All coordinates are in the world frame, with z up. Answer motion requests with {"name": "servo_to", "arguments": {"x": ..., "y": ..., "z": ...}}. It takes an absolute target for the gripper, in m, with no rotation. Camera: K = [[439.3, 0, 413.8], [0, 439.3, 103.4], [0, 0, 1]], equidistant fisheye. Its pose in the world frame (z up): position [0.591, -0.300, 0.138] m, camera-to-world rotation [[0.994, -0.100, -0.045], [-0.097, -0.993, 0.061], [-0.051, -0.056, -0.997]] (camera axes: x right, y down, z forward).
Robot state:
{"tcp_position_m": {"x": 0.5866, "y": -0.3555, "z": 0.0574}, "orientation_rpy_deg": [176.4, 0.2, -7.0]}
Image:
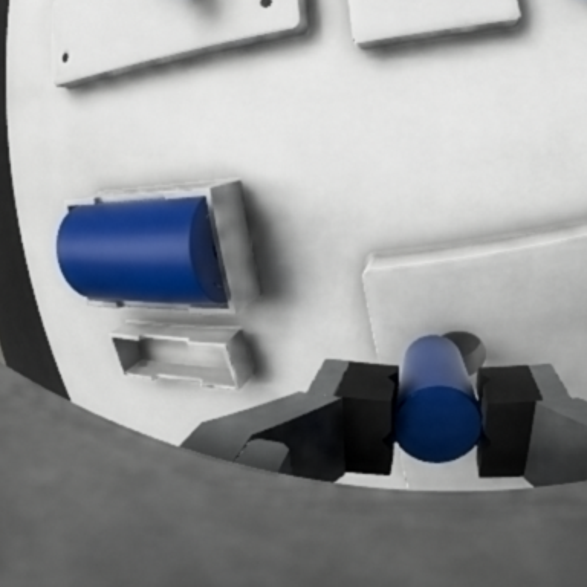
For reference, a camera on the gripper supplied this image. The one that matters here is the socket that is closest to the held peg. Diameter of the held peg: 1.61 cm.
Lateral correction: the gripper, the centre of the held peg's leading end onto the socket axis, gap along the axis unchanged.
{"name": "servo_to", "arguments": {"x": 0.5937, "y": -0.3577, "z": 0.0574}}
